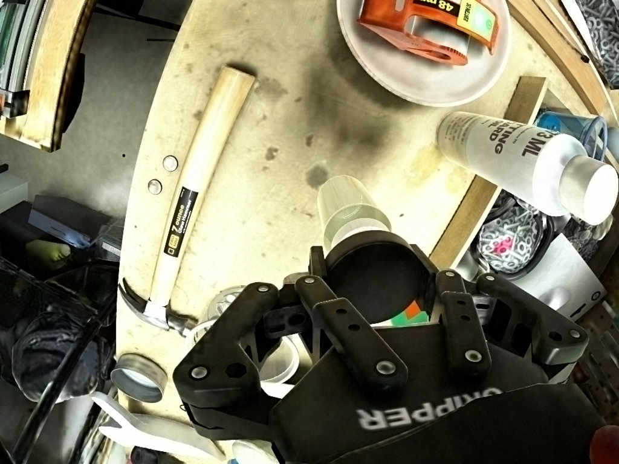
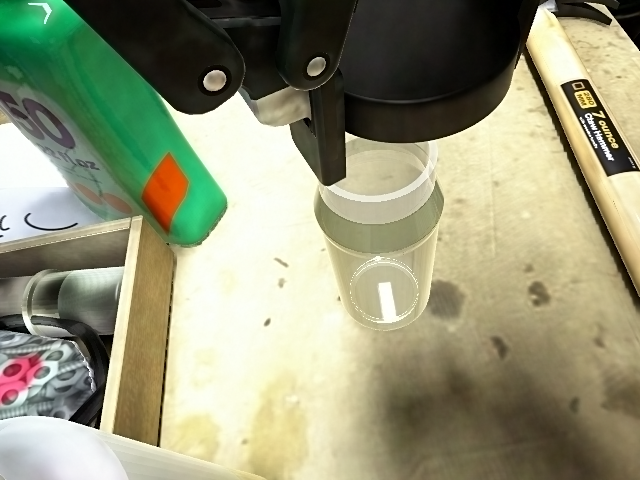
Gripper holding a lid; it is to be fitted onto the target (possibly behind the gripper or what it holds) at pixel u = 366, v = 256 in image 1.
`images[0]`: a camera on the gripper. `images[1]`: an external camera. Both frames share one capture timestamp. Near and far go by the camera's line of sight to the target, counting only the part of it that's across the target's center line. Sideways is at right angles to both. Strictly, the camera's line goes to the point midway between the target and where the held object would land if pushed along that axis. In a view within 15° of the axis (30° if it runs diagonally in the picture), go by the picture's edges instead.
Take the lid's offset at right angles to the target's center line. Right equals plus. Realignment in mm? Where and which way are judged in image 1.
2.0 mm
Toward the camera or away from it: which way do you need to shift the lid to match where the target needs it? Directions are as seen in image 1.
Away
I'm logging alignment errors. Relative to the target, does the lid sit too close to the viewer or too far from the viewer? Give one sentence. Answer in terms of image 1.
It sits too close to the viewer.
